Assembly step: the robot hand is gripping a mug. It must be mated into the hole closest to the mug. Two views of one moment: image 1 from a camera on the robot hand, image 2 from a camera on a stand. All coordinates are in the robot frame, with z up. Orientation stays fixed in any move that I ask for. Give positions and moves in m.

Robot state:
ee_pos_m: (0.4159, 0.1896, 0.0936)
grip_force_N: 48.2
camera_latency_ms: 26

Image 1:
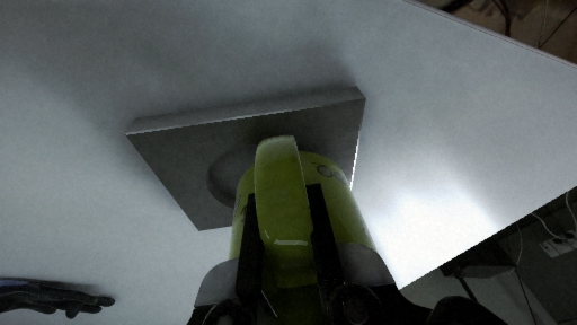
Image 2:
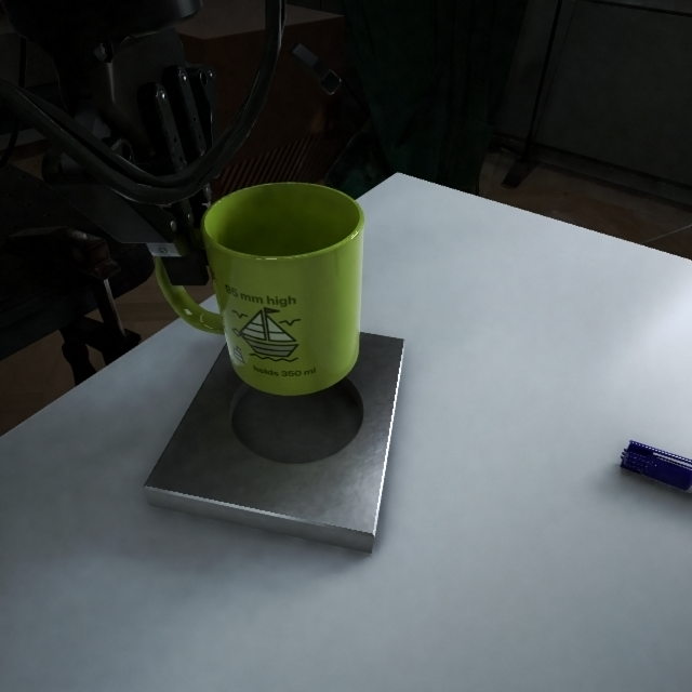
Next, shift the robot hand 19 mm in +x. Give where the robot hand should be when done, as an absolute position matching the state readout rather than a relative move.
(0.4349, 0.1896, 0.0936)
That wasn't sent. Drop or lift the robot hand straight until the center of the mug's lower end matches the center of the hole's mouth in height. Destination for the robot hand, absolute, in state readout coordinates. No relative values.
(0.4159, 0.1896, 0.0692)
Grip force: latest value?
48.2 N
